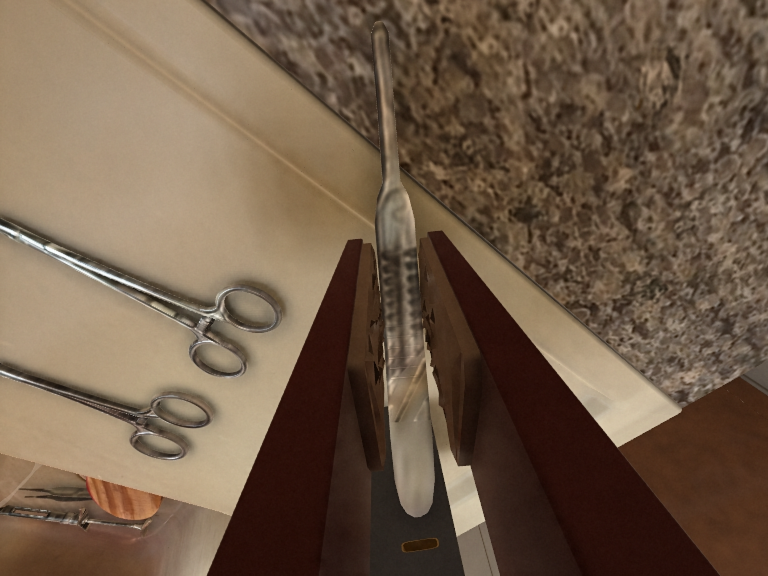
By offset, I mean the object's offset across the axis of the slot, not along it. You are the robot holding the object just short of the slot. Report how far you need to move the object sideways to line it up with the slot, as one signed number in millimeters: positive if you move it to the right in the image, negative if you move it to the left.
-2.4 mm
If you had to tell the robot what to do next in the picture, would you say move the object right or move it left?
I'd say move it left.
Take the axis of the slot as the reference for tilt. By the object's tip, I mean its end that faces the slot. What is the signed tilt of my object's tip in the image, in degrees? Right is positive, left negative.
-10°
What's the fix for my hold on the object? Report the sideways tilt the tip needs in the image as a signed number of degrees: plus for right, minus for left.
10°
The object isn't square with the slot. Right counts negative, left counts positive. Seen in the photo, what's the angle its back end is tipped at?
-10°
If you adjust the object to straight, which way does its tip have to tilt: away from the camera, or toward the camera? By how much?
Away from the camera, 9 degrees
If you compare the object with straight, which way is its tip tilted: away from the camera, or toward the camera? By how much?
Toward the camera, 9 degrees
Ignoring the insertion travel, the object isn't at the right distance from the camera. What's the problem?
It's too close to the camera.
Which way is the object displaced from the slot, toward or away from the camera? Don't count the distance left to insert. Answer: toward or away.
toward
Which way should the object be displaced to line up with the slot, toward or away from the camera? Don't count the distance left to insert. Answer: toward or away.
away
